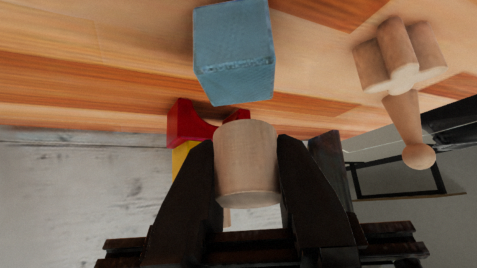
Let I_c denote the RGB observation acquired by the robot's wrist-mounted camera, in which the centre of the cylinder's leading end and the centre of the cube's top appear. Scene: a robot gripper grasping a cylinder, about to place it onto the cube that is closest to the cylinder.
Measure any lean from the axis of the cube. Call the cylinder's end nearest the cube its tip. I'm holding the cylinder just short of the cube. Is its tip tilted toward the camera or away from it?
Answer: Away from the camera.
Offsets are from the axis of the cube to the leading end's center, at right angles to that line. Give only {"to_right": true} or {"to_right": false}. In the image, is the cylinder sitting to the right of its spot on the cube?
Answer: {"to_right": true}
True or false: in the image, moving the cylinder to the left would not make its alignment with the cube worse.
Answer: True
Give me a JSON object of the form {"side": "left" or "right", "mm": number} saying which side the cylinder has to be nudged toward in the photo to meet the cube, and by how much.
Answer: {"side": "left", "mm": 0.7}
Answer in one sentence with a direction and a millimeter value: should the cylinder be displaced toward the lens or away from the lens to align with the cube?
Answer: It should be displaced 18.6 mm toward the lens.
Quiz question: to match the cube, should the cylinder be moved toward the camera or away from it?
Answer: Toward it
